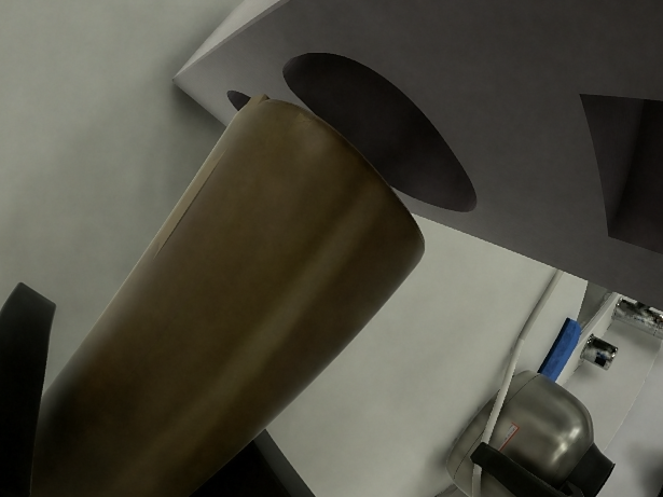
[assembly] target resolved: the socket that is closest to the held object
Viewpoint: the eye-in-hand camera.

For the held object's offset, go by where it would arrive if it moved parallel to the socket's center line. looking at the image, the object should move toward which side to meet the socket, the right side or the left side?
the right side

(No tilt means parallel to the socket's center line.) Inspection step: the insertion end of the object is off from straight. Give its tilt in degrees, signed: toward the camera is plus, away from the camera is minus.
-4°
